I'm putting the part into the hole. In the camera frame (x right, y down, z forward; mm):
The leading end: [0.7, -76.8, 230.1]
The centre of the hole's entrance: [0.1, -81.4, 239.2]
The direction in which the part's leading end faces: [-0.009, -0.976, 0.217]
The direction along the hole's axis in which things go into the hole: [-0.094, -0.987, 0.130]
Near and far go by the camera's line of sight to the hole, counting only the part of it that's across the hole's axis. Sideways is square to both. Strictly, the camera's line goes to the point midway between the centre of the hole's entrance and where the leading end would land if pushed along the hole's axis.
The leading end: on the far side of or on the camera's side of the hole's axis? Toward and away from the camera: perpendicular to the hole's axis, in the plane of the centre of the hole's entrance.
camera's side

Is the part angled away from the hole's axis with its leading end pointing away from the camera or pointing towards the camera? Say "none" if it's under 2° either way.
away

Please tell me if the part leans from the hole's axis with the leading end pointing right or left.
right
